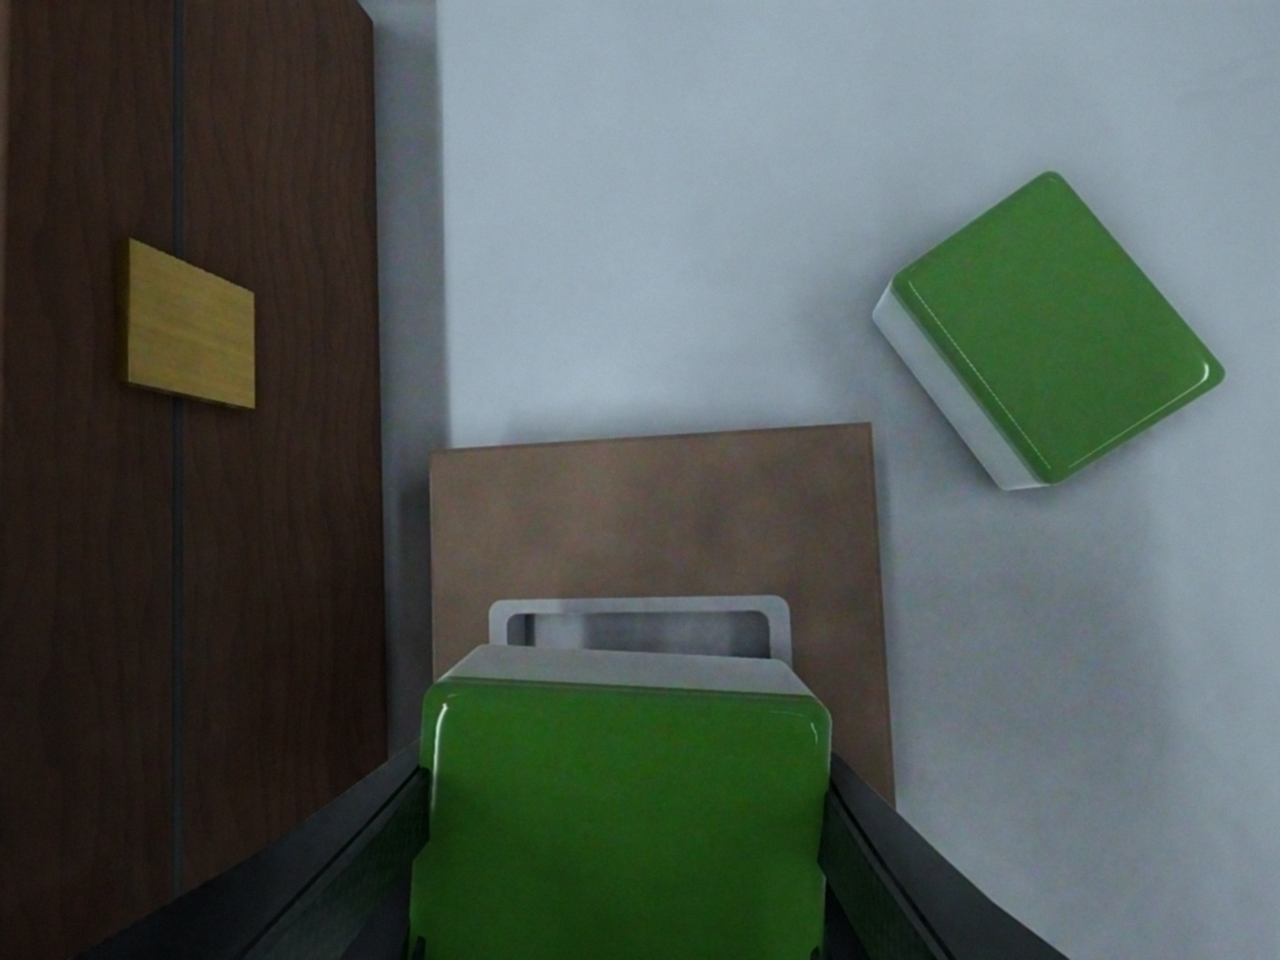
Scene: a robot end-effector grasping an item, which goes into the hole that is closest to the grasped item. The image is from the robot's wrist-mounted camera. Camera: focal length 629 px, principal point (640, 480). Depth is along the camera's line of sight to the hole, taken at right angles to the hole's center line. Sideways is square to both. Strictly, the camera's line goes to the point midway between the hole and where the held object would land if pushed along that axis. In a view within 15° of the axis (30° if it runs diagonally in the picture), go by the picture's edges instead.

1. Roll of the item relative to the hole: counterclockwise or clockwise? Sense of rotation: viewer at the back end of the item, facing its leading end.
clockwise
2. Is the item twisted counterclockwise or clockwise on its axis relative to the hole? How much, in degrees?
clockwise, 5 degrees
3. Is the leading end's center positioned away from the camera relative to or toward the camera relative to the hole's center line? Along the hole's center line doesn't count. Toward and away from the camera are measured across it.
away
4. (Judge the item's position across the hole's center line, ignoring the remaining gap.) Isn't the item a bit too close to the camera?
No
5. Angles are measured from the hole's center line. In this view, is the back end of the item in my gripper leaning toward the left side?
No
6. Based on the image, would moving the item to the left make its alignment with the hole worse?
No
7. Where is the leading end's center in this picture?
(625, 763)
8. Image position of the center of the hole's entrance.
(636, 711)
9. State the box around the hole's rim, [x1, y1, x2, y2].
[506, 610, 779, 818]
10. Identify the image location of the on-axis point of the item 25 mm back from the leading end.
(620, 844)
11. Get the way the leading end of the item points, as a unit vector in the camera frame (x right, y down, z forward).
[0.00, 0.04, 1.00]
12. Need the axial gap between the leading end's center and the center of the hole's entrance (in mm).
21 mm
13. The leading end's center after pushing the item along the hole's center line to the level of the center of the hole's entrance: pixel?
(647, 722)
